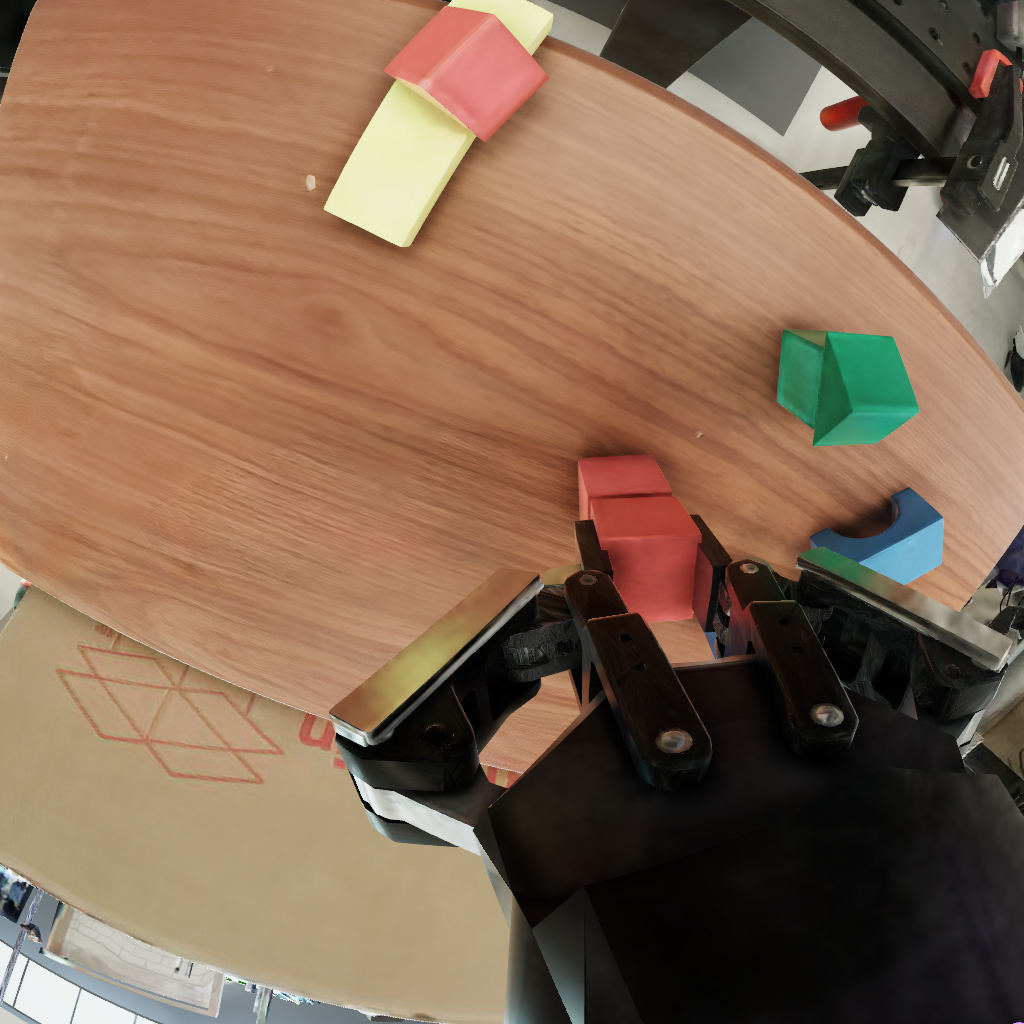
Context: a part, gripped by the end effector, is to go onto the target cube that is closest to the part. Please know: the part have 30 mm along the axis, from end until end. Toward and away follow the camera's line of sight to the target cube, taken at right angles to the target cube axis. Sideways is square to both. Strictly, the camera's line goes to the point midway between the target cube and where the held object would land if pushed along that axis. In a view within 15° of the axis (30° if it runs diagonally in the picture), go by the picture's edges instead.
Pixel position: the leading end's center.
(632, 536)
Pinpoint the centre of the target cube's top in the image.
(629, 531)
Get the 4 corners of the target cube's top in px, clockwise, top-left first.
(587, 496), (673, 490), (666, 563), (588, 569)
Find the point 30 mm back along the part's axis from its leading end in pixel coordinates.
(650, 580)
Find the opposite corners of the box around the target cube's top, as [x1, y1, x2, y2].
[587, 490, 673, 569]
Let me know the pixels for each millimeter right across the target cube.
2.9
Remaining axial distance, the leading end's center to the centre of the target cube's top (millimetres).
2.9 mm
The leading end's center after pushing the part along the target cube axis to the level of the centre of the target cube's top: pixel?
(630, 532)
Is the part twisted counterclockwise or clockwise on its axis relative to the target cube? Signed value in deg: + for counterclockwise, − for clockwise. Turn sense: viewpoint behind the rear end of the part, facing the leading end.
-1
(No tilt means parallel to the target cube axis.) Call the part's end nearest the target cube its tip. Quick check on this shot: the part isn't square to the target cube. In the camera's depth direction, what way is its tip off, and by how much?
Away from the camera, 8°
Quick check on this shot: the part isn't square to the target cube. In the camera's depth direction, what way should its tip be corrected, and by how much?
Toward the camera, 8°
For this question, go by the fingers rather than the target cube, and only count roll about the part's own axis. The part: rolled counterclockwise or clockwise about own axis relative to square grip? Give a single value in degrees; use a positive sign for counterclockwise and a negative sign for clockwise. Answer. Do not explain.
0
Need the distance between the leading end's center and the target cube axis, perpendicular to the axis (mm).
0.6 mm
